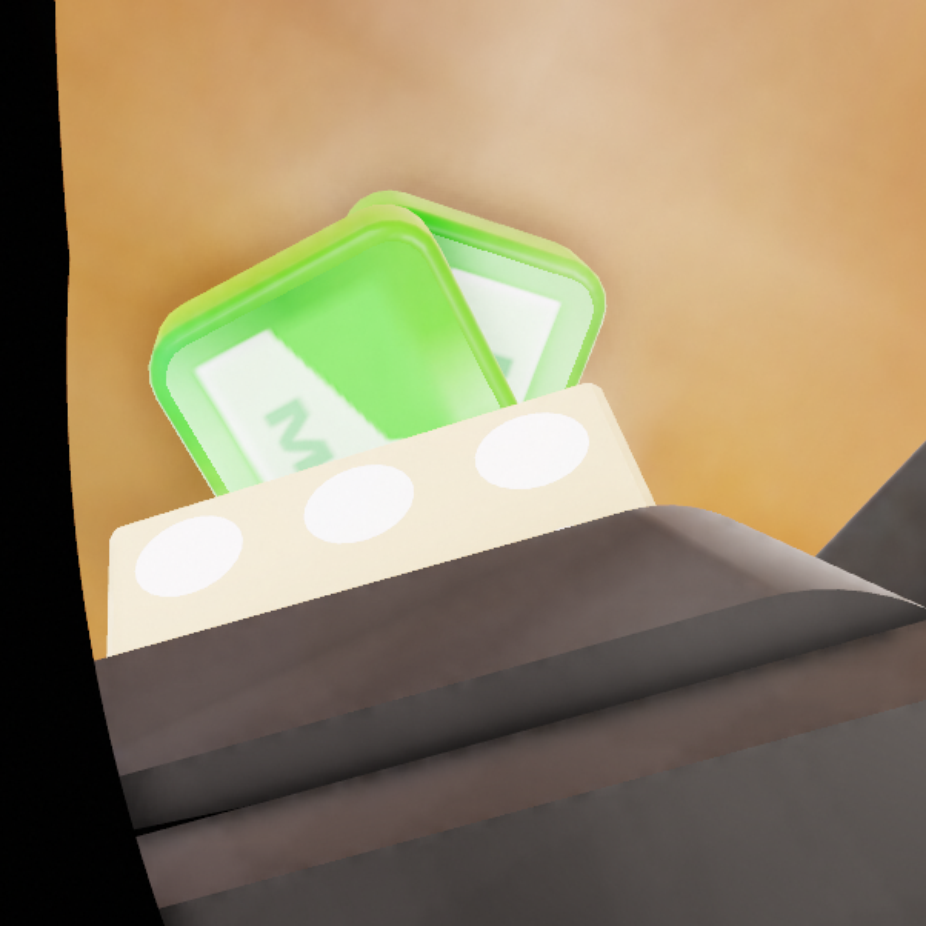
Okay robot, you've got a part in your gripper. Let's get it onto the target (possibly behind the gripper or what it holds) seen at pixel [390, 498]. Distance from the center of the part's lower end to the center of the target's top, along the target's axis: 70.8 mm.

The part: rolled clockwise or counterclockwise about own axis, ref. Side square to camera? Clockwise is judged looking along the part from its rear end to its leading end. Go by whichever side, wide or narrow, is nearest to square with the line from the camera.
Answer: counterclockwise
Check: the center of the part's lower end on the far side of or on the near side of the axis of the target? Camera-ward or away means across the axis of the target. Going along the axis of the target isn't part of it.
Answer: near side
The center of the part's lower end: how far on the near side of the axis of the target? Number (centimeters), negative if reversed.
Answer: 1.18
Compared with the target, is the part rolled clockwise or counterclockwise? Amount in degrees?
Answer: clockwise, 9.8 deg
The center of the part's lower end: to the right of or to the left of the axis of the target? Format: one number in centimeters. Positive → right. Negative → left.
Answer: -0.09
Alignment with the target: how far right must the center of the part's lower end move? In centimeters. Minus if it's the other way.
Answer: 0.09
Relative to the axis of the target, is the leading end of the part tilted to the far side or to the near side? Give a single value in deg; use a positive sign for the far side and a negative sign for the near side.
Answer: -17.9
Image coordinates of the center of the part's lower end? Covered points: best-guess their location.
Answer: (412, 623)
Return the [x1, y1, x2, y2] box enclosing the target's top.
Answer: [131, 208, 625, 751]
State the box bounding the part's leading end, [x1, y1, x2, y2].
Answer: [106, 373, 667, 822]
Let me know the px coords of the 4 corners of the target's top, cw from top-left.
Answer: (131, 358), (415, 208), (625, 625), (369, 751)
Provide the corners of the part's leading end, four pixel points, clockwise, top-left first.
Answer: (106, 524), (595, 373), (667, 705), (267, 822)
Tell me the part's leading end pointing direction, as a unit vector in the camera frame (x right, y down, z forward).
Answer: [-0.13, -0.61, 0.78]
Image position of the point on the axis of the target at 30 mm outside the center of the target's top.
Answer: (407, 570)
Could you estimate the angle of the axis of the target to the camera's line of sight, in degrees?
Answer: 21.4 deg
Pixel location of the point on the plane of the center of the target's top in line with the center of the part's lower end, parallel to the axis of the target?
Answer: (371, 435)
